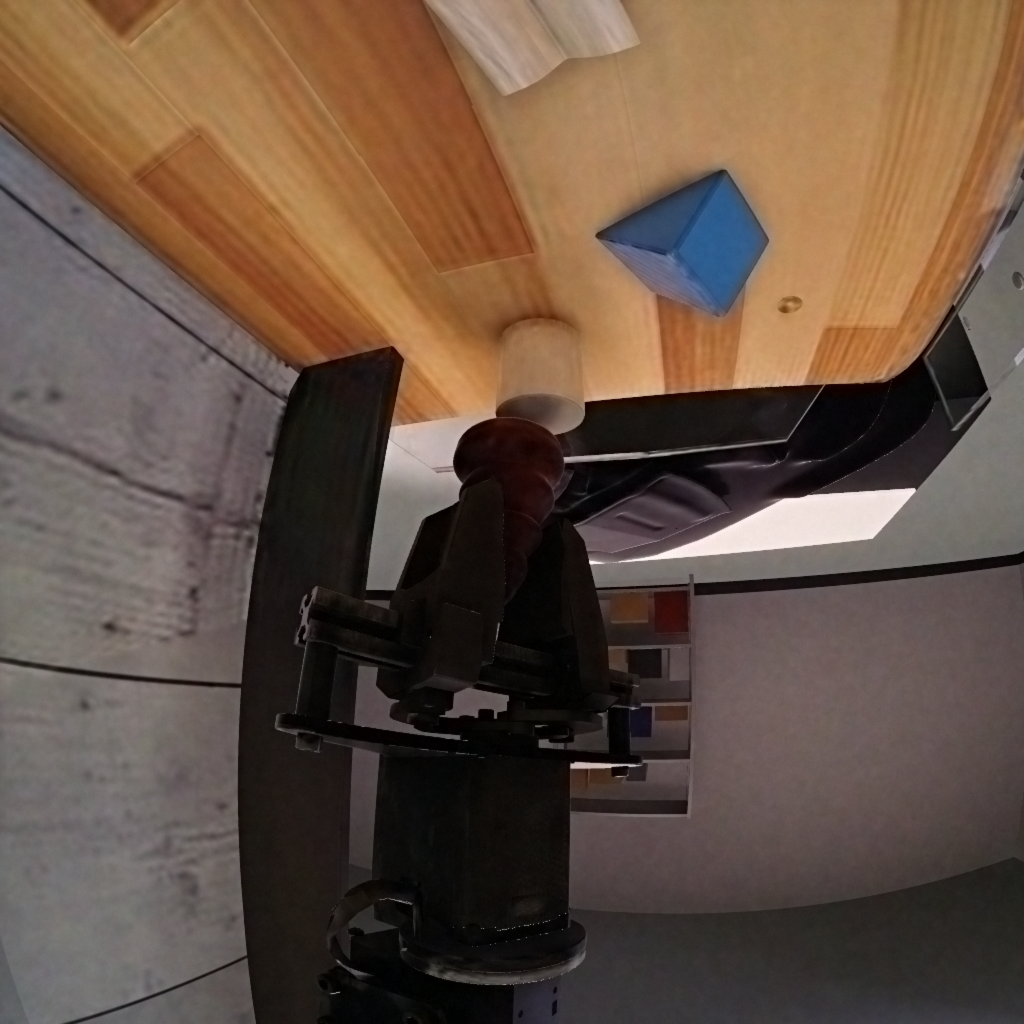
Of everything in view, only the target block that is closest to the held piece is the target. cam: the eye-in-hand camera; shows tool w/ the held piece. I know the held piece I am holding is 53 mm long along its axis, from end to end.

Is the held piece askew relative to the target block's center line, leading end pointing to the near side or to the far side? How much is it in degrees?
14° to the far side
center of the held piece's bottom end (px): (509, 445)
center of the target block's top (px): (540, 417)
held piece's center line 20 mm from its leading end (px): (506, 500)
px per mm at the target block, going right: 3.1
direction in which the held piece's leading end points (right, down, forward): [0.04, -0.86, 0.51]

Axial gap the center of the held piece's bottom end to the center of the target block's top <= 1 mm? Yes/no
no
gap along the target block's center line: 10.4 mm
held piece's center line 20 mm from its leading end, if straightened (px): (507, 507)
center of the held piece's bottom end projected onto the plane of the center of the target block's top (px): (510, 415)
